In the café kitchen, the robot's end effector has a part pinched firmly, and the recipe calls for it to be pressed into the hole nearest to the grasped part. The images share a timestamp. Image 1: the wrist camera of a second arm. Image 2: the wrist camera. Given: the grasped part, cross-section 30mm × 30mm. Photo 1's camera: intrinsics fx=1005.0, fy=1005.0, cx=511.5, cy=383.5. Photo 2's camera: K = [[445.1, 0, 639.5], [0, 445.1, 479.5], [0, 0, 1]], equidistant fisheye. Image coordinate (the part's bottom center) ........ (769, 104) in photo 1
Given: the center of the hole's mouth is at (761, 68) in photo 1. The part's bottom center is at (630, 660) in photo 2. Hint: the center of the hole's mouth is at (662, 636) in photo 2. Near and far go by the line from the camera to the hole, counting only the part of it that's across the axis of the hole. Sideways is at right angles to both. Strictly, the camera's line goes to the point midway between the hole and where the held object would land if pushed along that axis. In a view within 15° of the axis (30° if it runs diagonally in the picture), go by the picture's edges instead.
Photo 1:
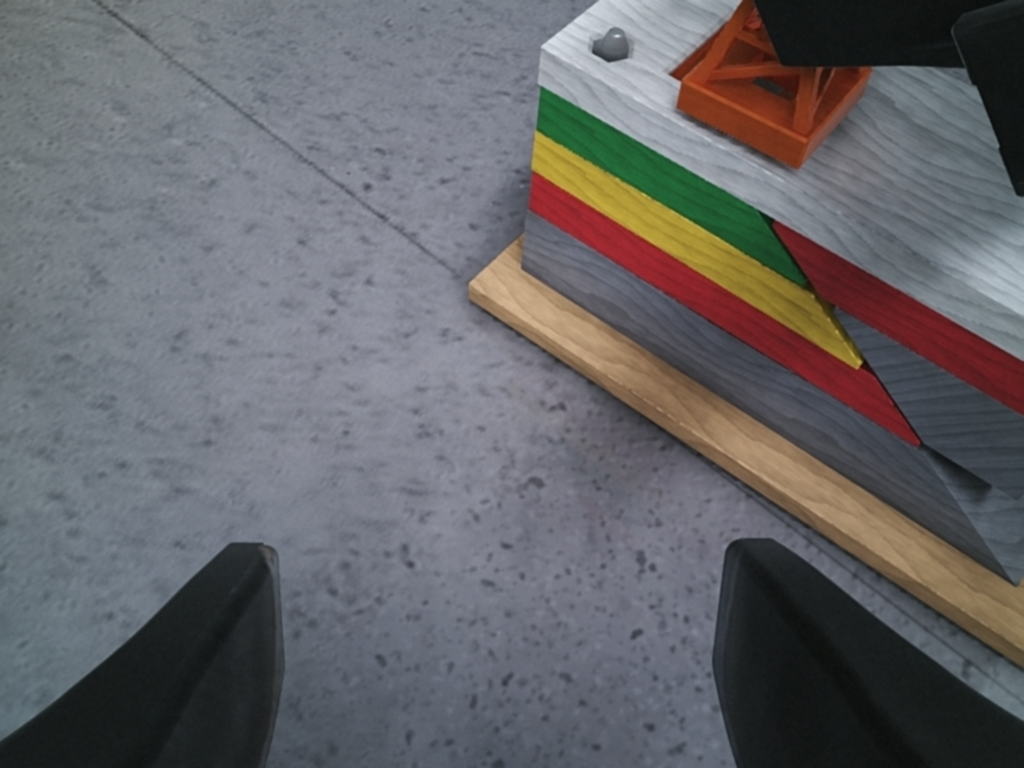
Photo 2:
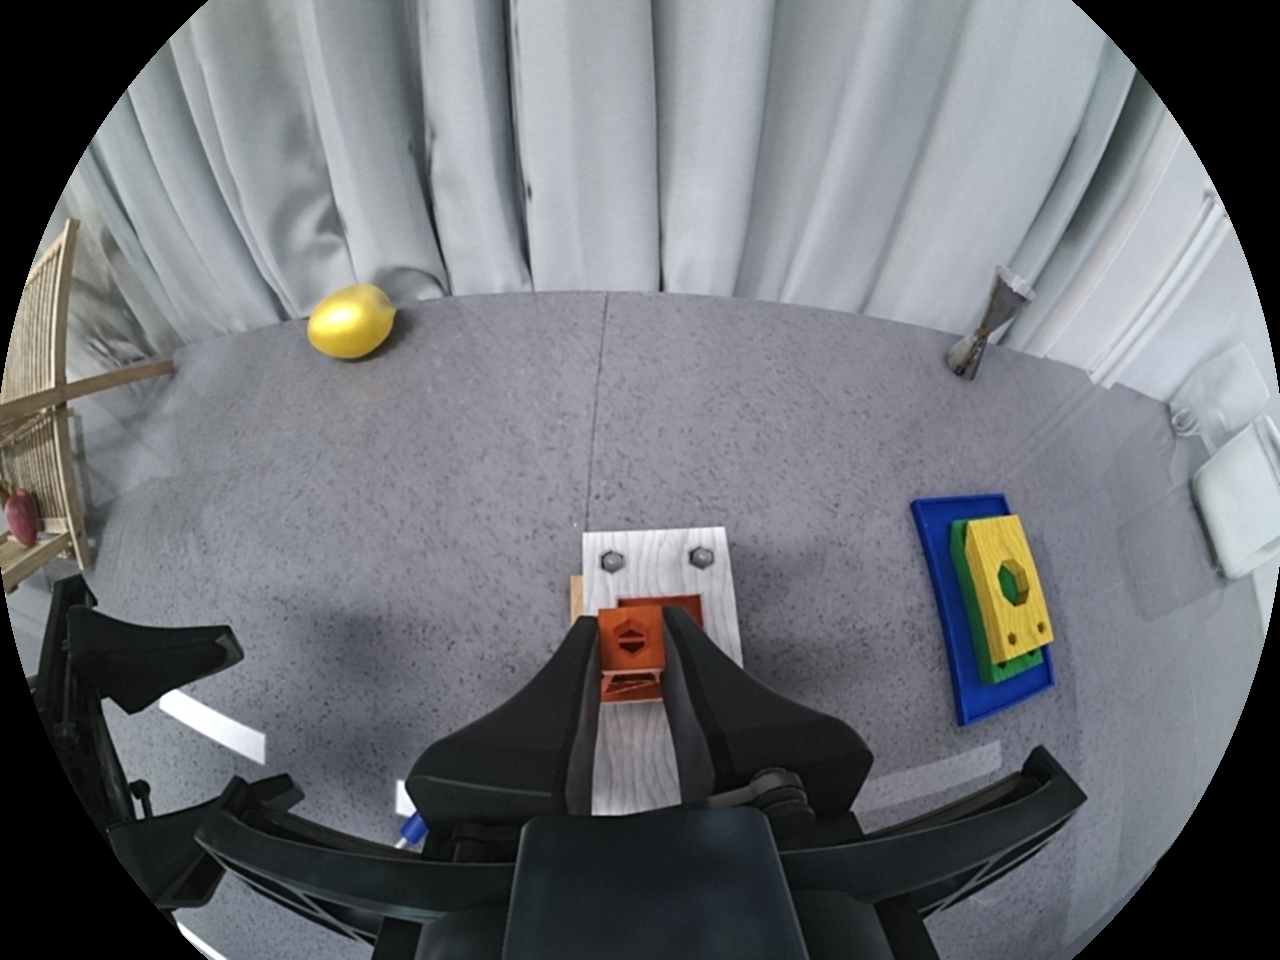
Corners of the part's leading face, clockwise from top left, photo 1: (673, 110), (743, 42), (862, 98), (797, 172)
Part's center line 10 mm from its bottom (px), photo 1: (780, 66)
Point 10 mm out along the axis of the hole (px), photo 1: (773, 31)
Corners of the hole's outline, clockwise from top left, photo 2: (616, 596), (702, 591), (710, 676), (619, 683)
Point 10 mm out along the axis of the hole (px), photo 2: (665, 631)
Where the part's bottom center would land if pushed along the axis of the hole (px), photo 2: (630, 660)
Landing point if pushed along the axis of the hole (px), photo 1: (766, 111)

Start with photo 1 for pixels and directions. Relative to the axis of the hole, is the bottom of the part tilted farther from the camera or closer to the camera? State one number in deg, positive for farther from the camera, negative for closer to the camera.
0

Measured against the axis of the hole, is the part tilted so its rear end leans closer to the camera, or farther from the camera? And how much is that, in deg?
0°

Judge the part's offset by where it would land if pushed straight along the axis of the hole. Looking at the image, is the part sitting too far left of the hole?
No

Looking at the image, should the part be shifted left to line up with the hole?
Yes

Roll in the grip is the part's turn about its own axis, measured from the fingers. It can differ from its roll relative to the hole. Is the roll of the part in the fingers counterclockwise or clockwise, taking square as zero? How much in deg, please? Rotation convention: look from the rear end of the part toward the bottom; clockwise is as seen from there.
Counterclockwise, 1°

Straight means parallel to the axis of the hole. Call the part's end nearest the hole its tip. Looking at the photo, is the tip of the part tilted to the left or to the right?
To the right.

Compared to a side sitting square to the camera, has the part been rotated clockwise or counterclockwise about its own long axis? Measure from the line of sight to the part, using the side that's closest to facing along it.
Clockwise

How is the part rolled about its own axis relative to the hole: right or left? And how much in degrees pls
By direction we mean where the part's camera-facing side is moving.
Right, 1°

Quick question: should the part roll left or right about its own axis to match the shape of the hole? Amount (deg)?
Left, 1°

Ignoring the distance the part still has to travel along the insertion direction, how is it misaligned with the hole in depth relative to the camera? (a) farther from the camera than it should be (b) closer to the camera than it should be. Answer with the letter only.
b

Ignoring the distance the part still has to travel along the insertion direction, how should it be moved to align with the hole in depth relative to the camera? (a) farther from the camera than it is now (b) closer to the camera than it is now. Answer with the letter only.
a

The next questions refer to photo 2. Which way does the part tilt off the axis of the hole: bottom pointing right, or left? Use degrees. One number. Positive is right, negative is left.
0

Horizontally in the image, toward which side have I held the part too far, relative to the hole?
The left.

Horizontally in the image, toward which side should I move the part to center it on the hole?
The right.

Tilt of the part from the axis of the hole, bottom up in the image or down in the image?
Down

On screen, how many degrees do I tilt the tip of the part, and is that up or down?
2°, up
